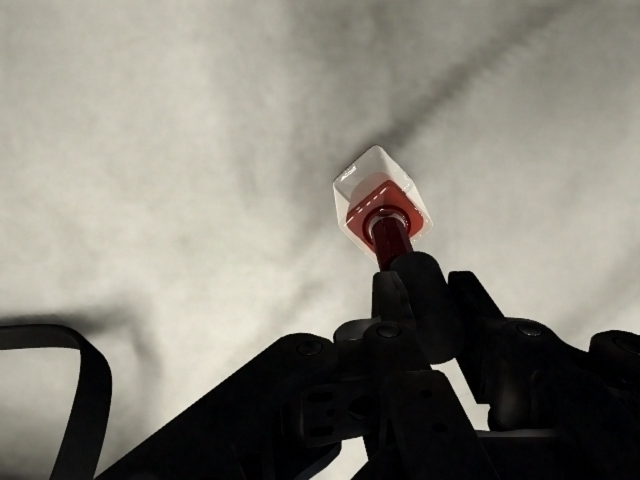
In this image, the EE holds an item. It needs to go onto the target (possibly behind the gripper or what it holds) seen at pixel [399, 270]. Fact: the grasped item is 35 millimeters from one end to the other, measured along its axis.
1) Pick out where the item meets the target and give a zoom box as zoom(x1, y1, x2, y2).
zoom(330, 220, 490, 380)
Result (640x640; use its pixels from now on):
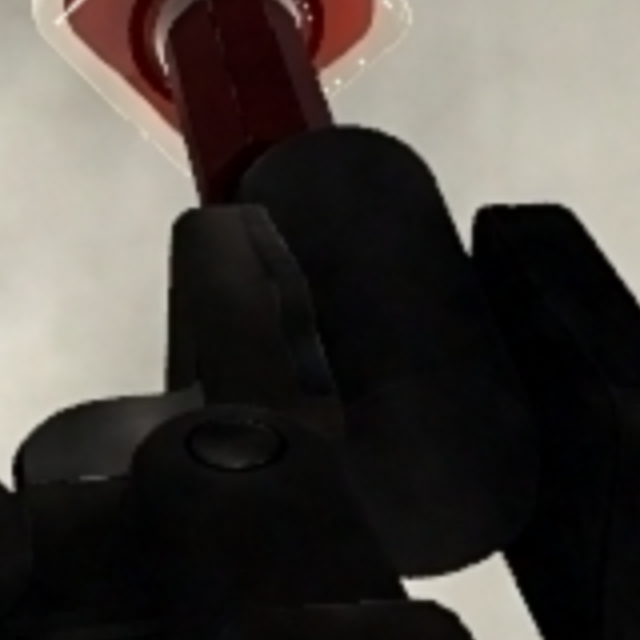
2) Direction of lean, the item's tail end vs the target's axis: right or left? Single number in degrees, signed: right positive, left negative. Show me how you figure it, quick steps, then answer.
Leading end at (334, 217)
30 mm back along its center line: (409, 440)
If it were straight, that would be at (413, 446)
The difference has a component of 2.2 px left
At about 14.97 px/mm, that's 2.2 / 14.97 = 0.1 mm
Its tail end leans asin(0.1 / 30) = 0° that way
So: 0
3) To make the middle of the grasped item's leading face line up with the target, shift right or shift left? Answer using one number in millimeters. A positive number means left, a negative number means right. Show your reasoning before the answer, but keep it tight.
Leading end at (334, 217), target at (279, 203)
Gap along the axis ≈ 4.3 mm
Pushed straight on, it lands at (325, 189)
Its miss has a component of 47.5 px right
Scale that way ≈ 12.46 px/mm
Offset = 47.5 / 12.46 = 3.8 mm
So: 3.8
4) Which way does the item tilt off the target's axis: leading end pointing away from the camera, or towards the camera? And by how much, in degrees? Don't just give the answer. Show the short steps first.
If it were straight, the item would be seen about 33° from end-on
It's seen about 32° from end-on
Its tail end leans 33 - 32 = 1° towards the camera, so its leading end points away from the camera
So: away, 1°
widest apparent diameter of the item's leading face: 214 px
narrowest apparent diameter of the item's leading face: 180 px
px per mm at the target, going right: 12.4
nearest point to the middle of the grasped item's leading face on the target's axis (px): (288, 231)
